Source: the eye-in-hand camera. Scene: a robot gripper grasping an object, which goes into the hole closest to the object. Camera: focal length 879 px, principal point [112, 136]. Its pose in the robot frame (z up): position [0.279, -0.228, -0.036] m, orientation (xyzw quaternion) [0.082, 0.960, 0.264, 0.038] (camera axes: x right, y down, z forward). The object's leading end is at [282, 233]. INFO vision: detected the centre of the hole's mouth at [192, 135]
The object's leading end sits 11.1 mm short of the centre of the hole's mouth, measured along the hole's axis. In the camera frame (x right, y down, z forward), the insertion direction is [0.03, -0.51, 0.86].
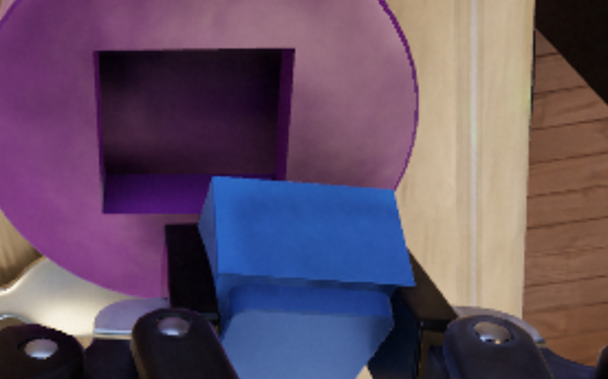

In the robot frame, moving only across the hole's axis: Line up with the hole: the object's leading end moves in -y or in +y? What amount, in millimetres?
-y, 16.9 mm
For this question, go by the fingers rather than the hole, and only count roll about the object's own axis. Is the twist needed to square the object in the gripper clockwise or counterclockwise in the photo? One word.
counterclockwise
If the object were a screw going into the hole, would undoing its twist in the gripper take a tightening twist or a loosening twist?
It would take a loosening twist of 5 degrees.
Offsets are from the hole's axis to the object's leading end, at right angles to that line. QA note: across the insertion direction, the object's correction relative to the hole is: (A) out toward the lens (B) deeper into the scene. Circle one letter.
A
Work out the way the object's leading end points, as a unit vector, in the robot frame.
[-0.05, -0.33, -0.94]
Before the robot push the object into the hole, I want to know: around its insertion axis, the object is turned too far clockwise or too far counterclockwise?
Too far clockwise
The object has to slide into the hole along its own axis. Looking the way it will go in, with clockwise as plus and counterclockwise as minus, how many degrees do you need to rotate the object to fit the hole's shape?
-8°
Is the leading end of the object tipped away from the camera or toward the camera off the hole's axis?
Toward
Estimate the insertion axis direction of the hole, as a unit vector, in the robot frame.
[0.00, 0.00, -1.00]
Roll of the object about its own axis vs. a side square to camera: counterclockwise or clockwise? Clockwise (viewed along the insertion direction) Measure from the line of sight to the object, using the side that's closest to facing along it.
Clockwise
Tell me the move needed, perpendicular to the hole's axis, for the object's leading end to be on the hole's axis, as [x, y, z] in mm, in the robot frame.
[13.9, -16.9, 0.0]
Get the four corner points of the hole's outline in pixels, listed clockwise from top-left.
[92, 50], [295, 46], [283, 212], [102, 215]
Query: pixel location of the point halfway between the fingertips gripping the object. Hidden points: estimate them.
[275, 269]
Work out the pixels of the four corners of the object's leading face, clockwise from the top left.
[212, 175], [395, 187], [341, 282], [183, 272]
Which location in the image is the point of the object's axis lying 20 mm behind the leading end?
[294, 331]
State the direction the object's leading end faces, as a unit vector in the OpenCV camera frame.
[0.02, -0.77, 0.64]
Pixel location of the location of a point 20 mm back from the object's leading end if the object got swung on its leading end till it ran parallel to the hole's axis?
[298, 306]
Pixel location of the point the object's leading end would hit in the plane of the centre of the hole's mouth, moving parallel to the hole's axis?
[274, 198]
